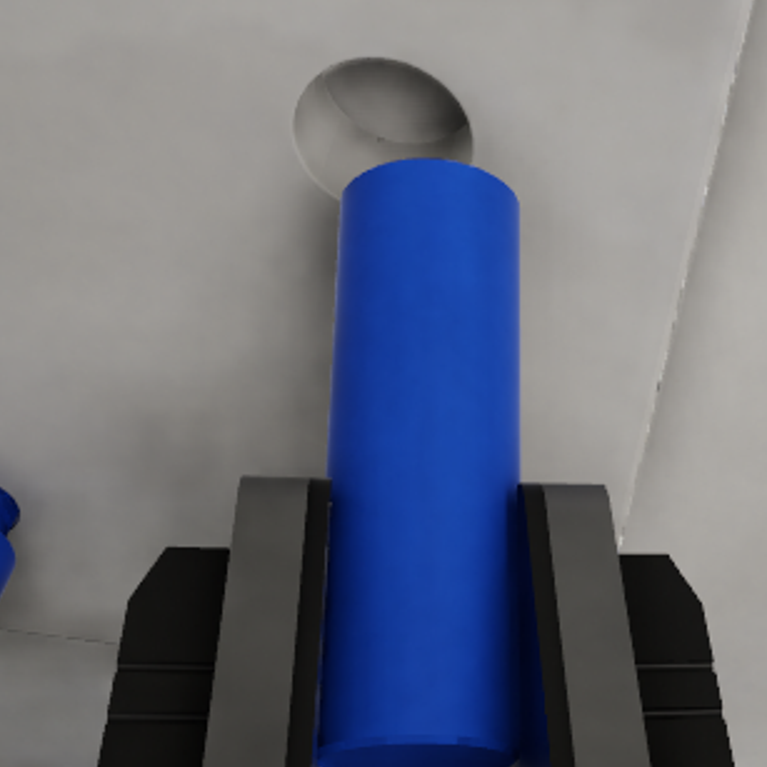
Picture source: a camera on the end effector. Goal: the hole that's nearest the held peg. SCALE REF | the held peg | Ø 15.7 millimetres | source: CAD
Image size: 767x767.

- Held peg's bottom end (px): [431, 204]
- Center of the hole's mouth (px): [383, 140]
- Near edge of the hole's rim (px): [402, 63]
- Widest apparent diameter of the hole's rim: 182 px
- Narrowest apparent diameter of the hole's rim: 150 px
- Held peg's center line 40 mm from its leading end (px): [419, 645]
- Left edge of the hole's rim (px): [294, 113]
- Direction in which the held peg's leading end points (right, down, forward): [-0.04, -0.91, 0.41]
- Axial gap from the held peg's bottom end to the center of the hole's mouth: 11.9 mm
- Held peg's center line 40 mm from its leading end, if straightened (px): [353, 525]
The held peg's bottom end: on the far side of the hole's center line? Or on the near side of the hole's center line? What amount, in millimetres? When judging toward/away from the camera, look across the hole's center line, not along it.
Near side, 2.5 mm
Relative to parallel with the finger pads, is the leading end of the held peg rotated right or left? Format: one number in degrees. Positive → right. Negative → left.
1
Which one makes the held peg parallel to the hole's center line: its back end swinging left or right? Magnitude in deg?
Left, 11°
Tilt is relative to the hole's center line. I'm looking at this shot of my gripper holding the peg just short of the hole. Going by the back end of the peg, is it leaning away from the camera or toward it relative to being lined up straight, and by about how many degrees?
Away from the camera, 23°
